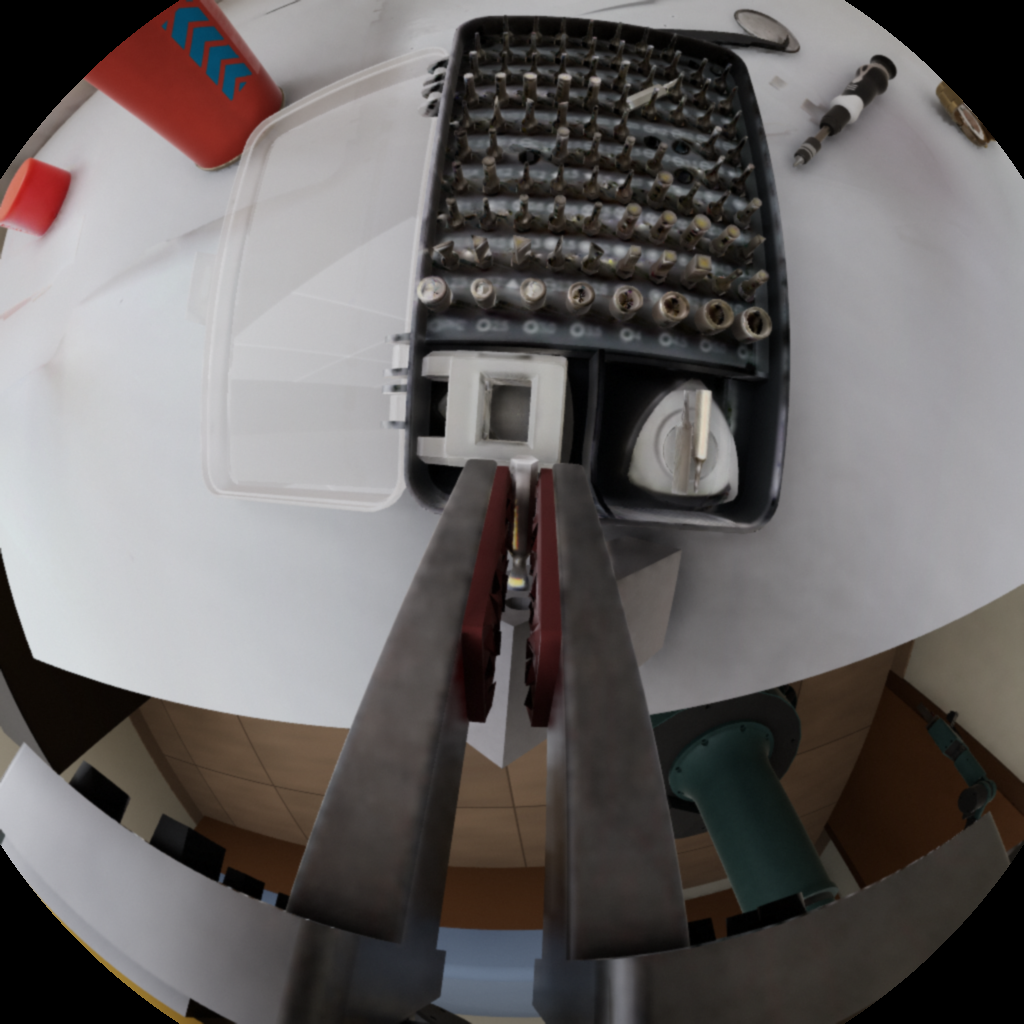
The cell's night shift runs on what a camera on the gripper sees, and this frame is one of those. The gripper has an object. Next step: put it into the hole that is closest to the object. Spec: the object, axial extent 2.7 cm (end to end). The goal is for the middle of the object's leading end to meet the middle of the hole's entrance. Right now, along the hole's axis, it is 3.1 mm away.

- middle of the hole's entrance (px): [520, 603]
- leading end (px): [518, 589]
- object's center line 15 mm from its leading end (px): [521, 523]
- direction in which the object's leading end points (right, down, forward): [-0.03, 0.88, 0.48]
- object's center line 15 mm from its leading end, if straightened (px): [523, 515]
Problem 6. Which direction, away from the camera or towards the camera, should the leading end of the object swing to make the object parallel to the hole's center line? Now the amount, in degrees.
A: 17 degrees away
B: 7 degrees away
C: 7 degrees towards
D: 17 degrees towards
D
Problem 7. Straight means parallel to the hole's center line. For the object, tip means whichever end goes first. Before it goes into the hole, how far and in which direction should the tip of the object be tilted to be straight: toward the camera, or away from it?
17° toward the camera
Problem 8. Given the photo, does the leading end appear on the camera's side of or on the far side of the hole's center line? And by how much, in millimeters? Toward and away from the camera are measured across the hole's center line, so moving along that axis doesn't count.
0.4 mm to the camera's side
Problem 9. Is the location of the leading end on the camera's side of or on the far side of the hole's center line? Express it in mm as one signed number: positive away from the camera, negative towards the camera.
-0.4
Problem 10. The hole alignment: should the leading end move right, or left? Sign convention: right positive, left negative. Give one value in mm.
0.6
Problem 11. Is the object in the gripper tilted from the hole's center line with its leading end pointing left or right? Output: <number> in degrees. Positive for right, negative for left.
1
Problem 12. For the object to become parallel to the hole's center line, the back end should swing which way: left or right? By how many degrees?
1 degree right
